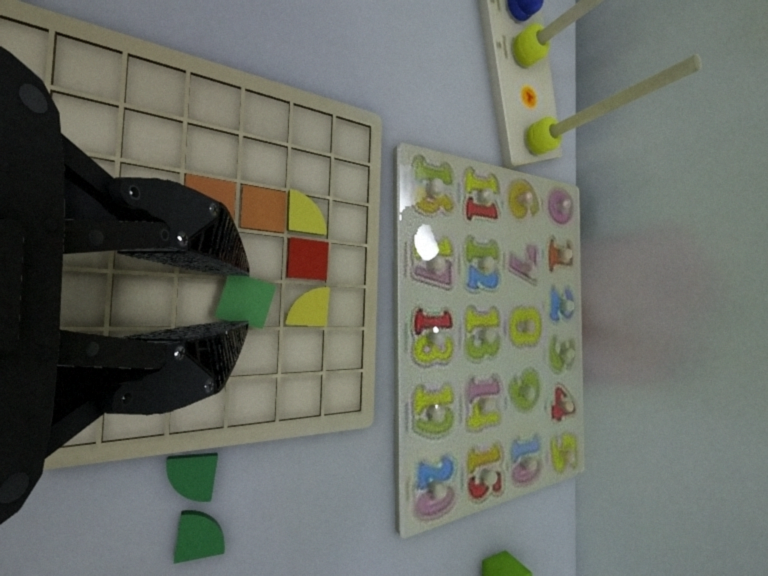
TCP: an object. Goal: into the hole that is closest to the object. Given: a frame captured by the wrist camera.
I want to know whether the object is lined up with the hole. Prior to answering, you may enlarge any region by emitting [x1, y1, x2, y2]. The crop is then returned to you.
[160, 220, 310, 370]
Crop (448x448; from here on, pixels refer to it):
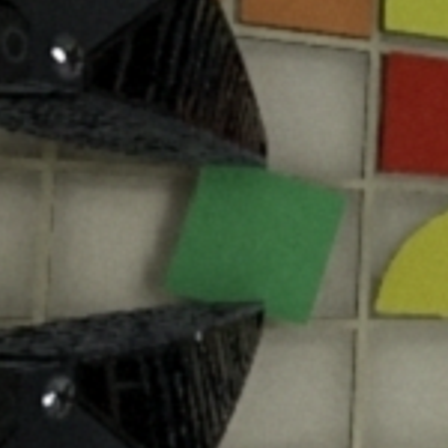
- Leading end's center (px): [254, 240]
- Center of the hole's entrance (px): [292, 251]
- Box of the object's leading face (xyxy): [158, 153, 341, 324]
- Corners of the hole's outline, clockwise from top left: [223, 180], [364, 188], [358, 319], [216, 319]
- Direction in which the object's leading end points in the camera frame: [-0.55, 0.04, 0.83]

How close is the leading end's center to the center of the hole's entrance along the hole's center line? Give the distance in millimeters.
Can't tell exactly from nearly end-on: about 3 to 27 mm. A side view would settle it.
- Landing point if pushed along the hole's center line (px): [247, 240]

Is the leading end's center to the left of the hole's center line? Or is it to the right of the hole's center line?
Left

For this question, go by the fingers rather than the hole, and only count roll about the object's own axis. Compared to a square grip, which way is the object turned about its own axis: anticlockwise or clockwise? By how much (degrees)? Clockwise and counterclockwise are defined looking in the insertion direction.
Clockwise, 16°

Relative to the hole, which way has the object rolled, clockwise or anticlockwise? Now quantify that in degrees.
Clockwise, 15°

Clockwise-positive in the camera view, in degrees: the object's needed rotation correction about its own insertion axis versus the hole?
-15°

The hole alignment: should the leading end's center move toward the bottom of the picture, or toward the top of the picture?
Down

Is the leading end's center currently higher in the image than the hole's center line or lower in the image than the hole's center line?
Higher

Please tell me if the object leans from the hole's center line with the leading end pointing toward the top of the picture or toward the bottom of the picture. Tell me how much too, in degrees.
Can't tell exactly from this view: somewhere between 16° up and 15° down. I'd look again from closer, or from another side.

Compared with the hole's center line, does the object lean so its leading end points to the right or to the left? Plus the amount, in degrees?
Can't tell exactly from this view: somewhere between 12° left and 17° right. I'd look again from closer, or from another side.
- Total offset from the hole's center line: 9.1 mm
